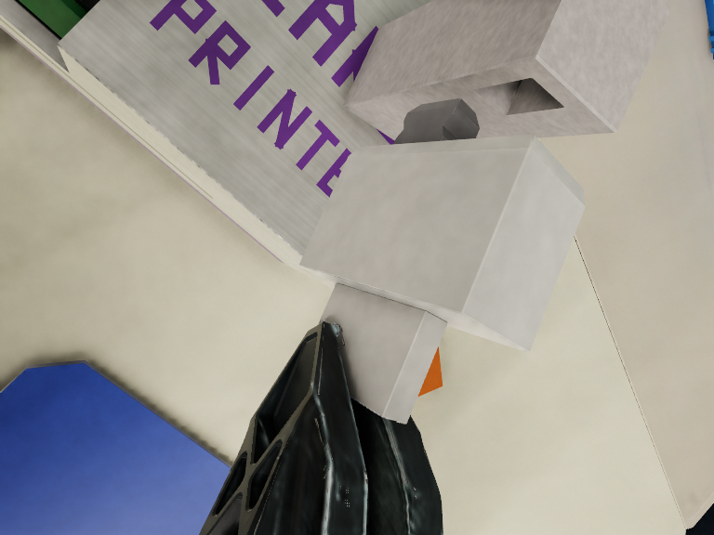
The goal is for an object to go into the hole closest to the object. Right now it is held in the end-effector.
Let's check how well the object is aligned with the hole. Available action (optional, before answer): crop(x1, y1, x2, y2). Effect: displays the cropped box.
crop(250, 0, 640, 390)
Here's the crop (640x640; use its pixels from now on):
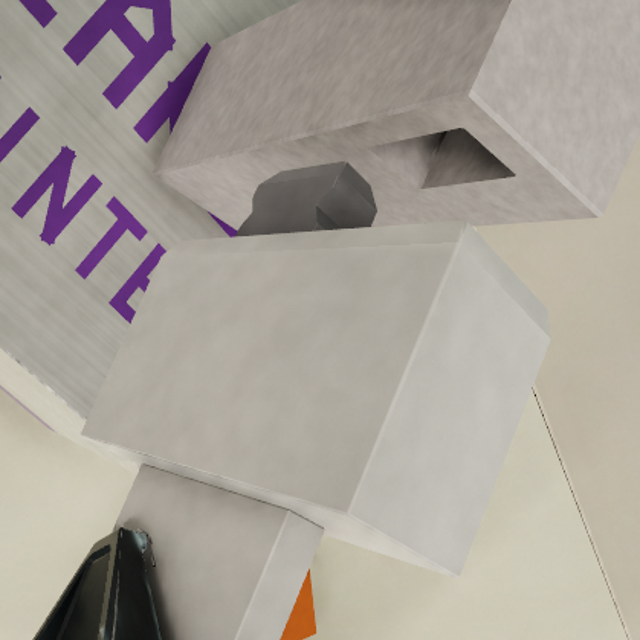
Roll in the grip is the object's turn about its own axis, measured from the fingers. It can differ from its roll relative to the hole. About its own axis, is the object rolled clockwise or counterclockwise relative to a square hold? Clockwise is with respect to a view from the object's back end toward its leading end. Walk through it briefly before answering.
Across its leading end, its midline runs from (308, 161) to (340, 192)
Square in the fingers, that would run from (306, 162) to (342, 191)
So it's rolled about 7° clockwise
=> Clockwise
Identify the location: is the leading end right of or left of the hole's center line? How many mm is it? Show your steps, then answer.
Leading end at (325, 177), hole at (438, 161)
Gap along the axis ≈ 6.9 mm
Pushed straight in, it lands at (348, 126)
Its miss has a component of 96.9 px left
Scale that way ≈ 8.23 px/mm
Offset = 96.9 / 8.23 = 11.8 mm
=> Left, 11.8 mm
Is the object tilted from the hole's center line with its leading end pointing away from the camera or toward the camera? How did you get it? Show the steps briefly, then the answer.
If it were straight, the object would be seen about 68° from end-on
It's seen about 63° from end-on
Its back end leans 68 - 63 = 5° toward the camera, so its leading end points away from the camera
=> Away
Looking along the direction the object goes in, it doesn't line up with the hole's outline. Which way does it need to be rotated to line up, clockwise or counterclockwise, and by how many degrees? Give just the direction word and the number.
counterclockwise 8
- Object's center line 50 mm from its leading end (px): (161, 553)
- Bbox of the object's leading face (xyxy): [273, 154, 379, 196]
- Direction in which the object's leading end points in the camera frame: [0.40, -0.91, 0.12]
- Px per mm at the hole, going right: 8.3
